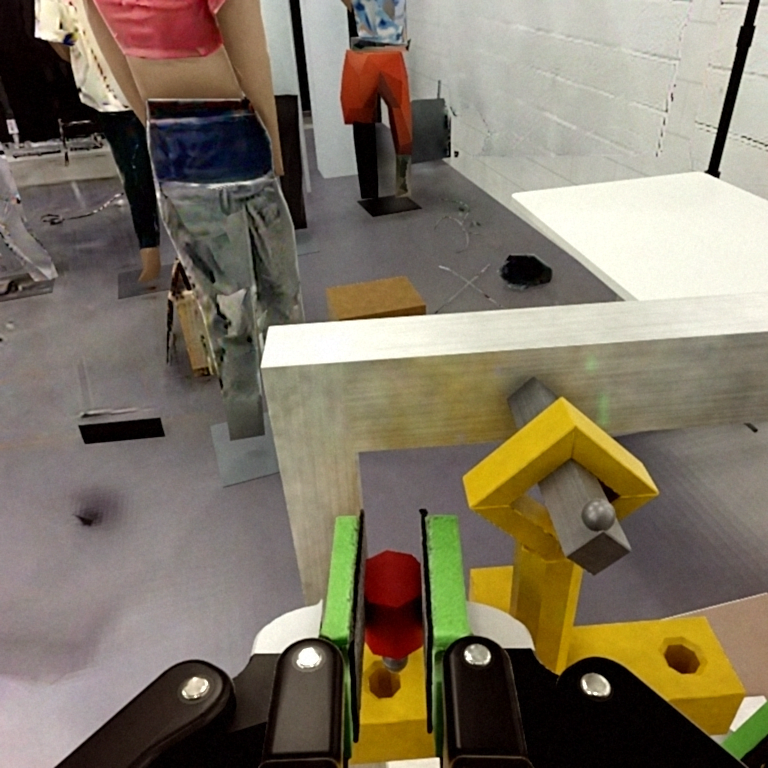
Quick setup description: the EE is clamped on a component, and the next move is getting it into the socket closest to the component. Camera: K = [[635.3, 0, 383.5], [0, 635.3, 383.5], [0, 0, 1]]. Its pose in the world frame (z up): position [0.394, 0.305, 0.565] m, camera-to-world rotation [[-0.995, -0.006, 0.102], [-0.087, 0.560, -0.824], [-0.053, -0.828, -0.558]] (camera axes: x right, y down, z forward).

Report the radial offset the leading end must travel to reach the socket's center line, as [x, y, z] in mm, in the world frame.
[3.7, -1.8, 0.0]

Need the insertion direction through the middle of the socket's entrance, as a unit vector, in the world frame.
[0.00, 0.00, -1.00]

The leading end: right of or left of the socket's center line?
Right

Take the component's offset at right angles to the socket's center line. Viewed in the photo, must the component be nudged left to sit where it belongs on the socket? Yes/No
Yes

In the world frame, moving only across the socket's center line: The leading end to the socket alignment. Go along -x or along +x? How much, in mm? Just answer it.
+x, 3.7 mm

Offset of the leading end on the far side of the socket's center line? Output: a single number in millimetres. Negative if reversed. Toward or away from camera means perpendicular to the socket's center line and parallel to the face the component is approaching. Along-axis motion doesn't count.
-2.3

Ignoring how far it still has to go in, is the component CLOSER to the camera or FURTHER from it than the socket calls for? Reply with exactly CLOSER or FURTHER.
CLOSER

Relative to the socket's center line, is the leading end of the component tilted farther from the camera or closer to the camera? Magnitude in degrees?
Farther, 1 deg
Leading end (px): [395, 667]
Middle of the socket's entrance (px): [384, 679]
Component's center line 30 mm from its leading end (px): [392, 598]
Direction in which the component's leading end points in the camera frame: [0.04, 0.82, 0.58]
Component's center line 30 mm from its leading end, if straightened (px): [390, 595]
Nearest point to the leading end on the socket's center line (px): [382, 661]
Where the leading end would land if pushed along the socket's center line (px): [396, 686]
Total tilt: 2 deg
